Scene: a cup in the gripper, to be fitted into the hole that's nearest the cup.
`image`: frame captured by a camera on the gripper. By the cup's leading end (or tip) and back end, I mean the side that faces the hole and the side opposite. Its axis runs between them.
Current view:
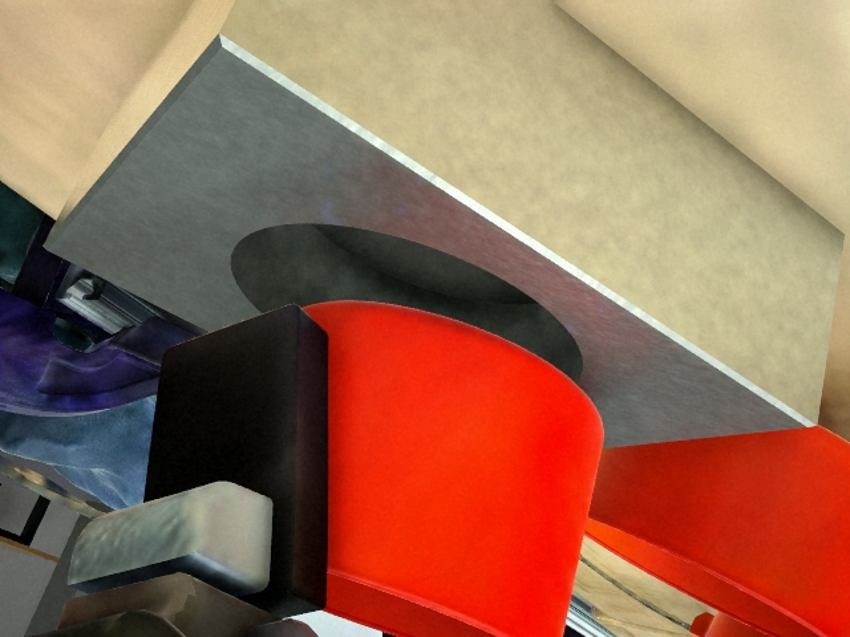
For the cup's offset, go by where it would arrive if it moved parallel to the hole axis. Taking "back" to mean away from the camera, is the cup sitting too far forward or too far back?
too far back
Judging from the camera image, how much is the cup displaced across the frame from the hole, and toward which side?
8 mm toward the right
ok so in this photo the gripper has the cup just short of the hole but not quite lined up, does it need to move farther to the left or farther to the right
farther to the left
